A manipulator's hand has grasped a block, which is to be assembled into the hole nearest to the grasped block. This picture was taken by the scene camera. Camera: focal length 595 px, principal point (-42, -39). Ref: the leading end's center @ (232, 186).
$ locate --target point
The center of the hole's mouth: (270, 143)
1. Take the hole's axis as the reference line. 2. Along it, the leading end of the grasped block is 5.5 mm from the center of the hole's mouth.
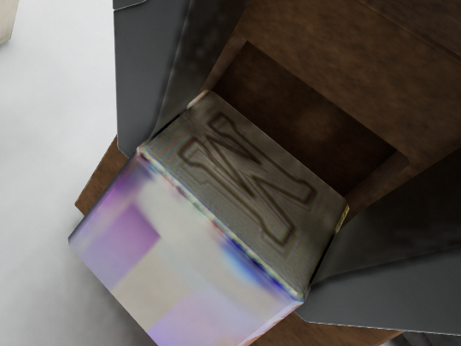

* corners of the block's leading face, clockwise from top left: (209, 85), (354, 202), (255, 286), (138, 173)
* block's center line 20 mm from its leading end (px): (190, 237)
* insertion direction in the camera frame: [0.75, -0.31, 0.59]
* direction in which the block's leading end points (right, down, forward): [0.69, -0.18, 0.70]

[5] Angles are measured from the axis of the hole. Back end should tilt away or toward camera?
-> away

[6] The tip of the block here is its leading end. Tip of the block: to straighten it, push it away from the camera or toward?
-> Toward

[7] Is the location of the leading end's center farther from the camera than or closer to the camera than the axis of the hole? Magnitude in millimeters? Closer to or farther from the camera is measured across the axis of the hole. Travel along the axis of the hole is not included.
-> 10.2 mm farther

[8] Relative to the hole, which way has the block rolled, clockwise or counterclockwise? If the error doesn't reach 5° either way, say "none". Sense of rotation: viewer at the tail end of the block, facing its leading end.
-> none

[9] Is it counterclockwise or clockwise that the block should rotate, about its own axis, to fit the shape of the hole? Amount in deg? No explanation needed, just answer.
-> 1° counterclockwise

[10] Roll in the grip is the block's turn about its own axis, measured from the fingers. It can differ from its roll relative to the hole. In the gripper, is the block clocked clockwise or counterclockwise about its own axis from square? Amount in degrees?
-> 1° clockwise
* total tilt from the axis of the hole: 10°
